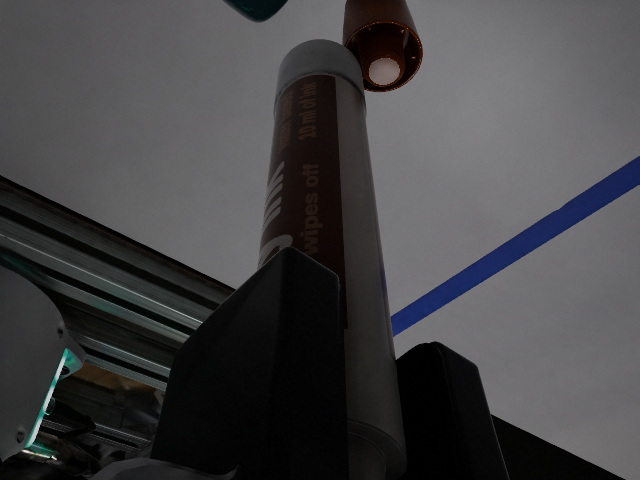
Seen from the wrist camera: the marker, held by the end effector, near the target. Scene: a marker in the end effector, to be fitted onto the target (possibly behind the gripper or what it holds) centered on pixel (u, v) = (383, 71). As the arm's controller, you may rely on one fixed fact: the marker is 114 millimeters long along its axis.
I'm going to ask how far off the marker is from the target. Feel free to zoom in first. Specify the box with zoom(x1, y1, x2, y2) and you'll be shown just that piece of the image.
zoom(210, 0, 450, 240)
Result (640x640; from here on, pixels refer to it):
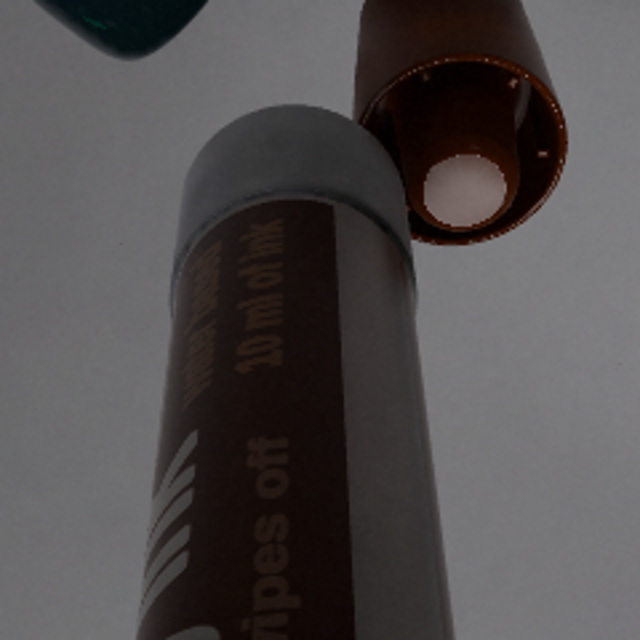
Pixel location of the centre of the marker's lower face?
[293, 212]
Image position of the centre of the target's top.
[463, 191]
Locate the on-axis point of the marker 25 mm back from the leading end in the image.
[293, 365]
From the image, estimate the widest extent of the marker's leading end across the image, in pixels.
225
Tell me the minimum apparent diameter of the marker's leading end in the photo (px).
212
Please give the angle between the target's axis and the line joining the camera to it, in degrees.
32
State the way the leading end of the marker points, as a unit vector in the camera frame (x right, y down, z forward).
[0.00, -0.61, 0.79]
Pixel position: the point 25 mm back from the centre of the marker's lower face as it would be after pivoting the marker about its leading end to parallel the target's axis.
[293, 412]
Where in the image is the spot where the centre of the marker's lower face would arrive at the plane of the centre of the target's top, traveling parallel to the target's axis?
[292, 190]
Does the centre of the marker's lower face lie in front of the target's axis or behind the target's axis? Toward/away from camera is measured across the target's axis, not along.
in front
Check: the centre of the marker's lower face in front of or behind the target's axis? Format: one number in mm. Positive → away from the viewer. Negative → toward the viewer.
-1
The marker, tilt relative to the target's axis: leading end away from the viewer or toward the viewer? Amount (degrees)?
9 degrees away
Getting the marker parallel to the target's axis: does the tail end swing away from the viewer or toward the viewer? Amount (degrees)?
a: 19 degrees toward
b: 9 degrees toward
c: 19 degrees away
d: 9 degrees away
d
